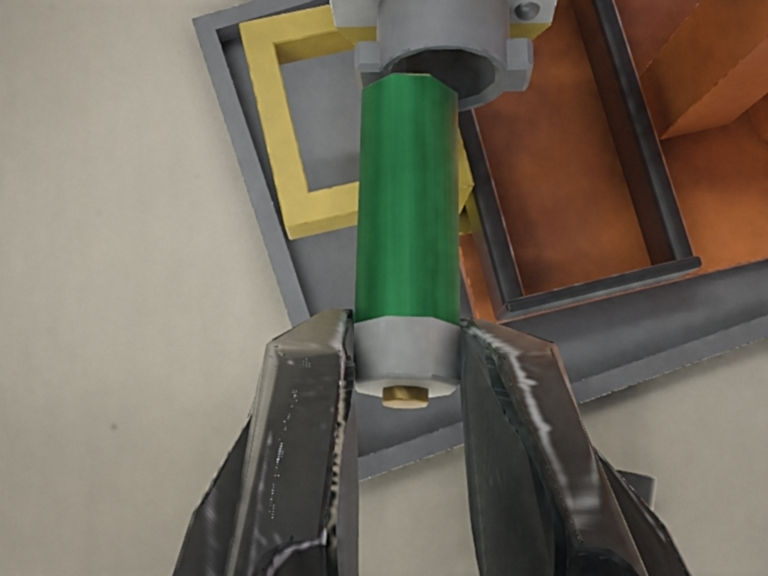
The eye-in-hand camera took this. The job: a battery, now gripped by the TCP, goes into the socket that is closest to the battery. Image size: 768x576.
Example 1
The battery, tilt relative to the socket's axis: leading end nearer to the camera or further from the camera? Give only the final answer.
Further

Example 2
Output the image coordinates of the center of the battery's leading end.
[408, 97]

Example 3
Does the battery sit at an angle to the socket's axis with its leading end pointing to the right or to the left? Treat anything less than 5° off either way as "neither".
neither

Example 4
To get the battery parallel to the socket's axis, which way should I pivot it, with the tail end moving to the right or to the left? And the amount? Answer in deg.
0°

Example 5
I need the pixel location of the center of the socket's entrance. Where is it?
[442, 81]

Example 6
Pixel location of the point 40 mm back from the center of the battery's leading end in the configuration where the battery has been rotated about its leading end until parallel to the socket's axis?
[406, 362]

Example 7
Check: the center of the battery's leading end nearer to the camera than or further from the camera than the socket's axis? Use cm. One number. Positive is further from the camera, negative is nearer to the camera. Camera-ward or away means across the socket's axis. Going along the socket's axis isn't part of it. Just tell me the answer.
0.05

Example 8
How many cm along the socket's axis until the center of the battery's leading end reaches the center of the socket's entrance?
0.22 cm

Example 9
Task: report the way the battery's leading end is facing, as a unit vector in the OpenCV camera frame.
[0.02, -0.95, 0.31]

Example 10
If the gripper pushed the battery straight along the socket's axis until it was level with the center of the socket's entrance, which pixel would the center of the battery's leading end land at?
[408, 83]
